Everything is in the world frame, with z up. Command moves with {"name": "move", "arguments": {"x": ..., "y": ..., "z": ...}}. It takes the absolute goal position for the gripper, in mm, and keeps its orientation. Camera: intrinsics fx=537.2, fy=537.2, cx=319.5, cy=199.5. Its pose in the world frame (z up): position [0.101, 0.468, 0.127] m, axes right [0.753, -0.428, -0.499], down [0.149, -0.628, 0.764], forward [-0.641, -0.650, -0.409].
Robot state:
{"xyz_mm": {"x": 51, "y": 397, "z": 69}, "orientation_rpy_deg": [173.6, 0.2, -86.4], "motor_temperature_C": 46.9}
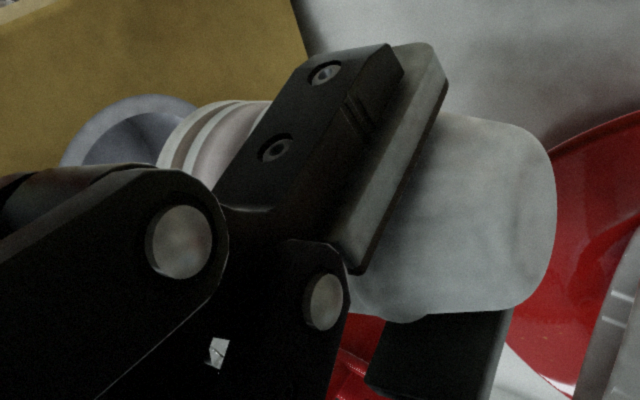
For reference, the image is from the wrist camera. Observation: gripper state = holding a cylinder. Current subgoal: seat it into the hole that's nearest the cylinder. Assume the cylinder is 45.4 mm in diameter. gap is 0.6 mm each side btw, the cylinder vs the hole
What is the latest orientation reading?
[173.6, 0.2, -86.4]
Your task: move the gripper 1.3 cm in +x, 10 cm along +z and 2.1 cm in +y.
{"name": "move", "arguments": {"x": 64, "y": 418, "z": 169}}
